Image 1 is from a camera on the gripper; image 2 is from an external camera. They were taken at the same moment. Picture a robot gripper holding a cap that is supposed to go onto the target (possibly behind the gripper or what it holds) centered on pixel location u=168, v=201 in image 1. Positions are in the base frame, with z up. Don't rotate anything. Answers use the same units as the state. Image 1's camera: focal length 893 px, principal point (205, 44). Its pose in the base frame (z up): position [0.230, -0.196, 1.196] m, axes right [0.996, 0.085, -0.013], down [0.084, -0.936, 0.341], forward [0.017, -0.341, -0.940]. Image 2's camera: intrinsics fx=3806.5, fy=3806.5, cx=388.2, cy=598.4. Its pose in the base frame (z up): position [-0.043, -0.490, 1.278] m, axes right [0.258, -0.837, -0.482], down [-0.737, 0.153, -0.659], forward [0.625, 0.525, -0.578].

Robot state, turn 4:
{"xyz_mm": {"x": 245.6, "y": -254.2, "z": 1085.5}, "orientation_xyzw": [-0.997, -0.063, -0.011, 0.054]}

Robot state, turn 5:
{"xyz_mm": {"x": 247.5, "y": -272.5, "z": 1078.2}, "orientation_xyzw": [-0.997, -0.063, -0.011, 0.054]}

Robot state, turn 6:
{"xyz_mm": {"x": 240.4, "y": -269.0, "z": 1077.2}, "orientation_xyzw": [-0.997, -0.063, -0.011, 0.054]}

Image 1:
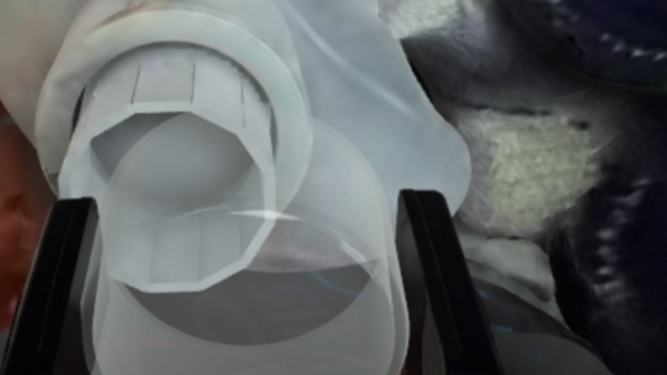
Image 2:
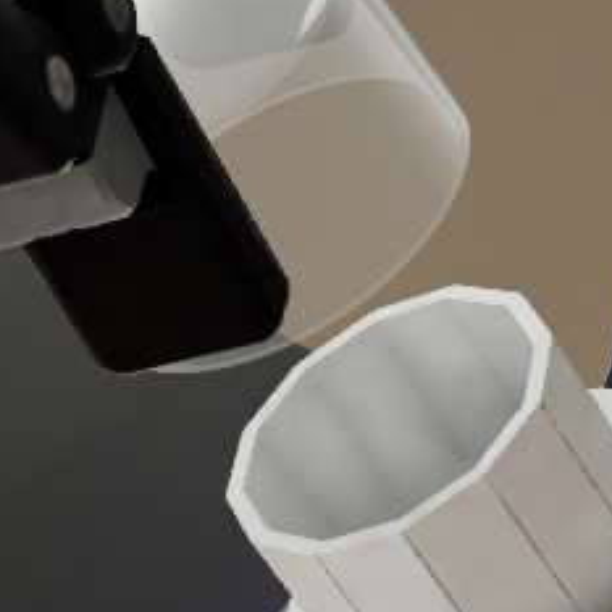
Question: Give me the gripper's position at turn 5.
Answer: {"x": 247.5, "y": -272.5, "z": 1078.2}

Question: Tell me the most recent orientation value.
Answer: [-0.997, -0.063, -0.011, 0.054]
